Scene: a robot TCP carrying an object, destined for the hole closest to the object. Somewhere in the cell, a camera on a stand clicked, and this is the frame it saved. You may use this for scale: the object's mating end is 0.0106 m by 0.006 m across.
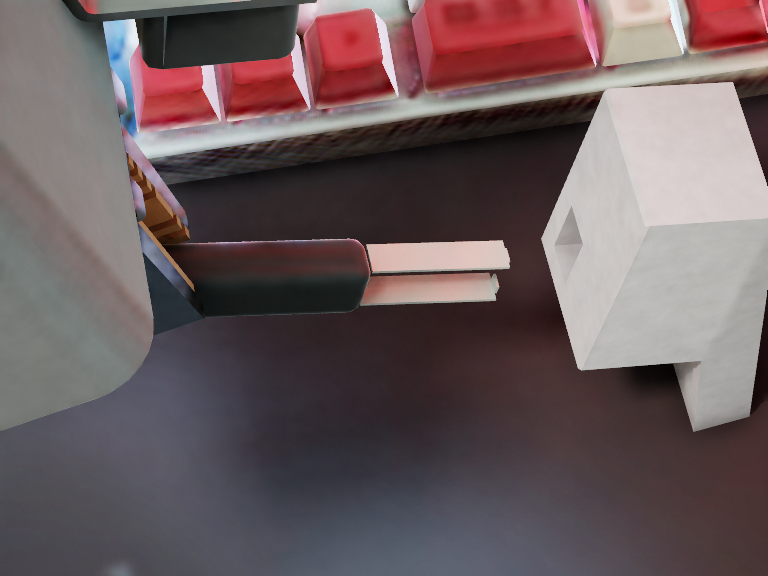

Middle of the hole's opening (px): (568, 245)
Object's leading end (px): (501, 270)
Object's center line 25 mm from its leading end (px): (371, 275)
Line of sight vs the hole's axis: 70°
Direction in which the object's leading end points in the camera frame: [0.96, -0.03, 0.29]
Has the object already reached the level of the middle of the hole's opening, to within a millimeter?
No
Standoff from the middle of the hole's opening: 15.4 mm
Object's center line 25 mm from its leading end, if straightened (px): (371, 279)
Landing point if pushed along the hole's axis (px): (580, 265)
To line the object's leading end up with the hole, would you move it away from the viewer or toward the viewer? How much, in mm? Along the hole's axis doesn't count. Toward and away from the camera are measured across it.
6.0 mm away
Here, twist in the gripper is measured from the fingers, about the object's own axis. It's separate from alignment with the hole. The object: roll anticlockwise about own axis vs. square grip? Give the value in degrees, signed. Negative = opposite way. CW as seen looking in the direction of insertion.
3
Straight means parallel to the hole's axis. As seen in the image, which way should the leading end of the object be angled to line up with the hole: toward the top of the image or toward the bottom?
top
